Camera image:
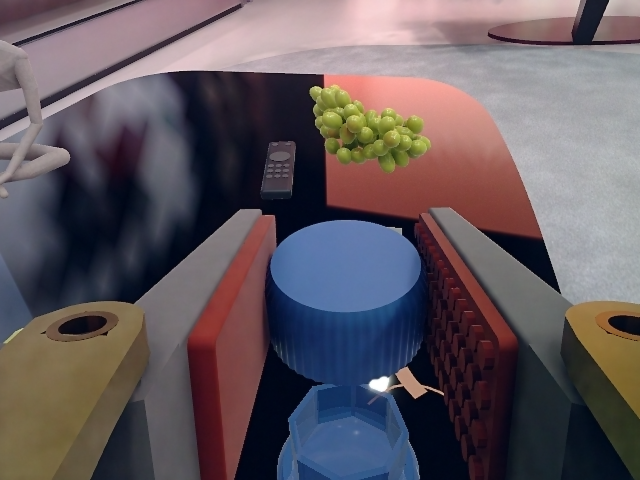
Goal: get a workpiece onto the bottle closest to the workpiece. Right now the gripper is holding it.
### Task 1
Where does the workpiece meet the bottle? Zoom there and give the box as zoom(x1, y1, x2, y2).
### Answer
zoom(170, 110, 540, 480)
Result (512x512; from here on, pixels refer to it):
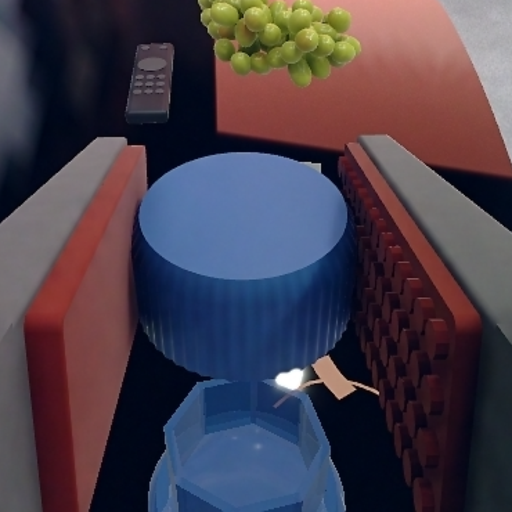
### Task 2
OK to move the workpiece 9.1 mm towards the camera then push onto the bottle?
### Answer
Yes. It's already straight, so go ahead.
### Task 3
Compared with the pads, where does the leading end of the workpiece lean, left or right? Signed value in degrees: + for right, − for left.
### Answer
0.6
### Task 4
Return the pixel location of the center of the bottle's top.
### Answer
[245, 437]
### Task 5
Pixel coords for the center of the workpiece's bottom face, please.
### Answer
[243, 297]
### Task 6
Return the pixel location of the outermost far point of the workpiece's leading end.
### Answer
[243, 229]
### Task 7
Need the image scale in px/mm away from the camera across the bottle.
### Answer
5.9
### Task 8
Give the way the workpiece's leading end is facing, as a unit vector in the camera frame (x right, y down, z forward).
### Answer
[0.04, 0.82, 0.58]
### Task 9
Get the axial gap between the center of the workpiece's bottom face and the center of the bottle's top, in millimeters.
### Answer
20.2 mm
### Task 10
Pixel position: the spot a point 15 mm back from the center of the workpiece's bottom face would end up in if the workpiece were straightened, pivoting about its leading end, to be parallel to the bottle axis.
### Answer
[243, 215]
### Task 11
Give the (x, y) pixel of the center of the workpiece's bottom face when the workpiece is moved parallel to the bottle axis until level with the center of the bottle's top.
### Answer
[243, 387]
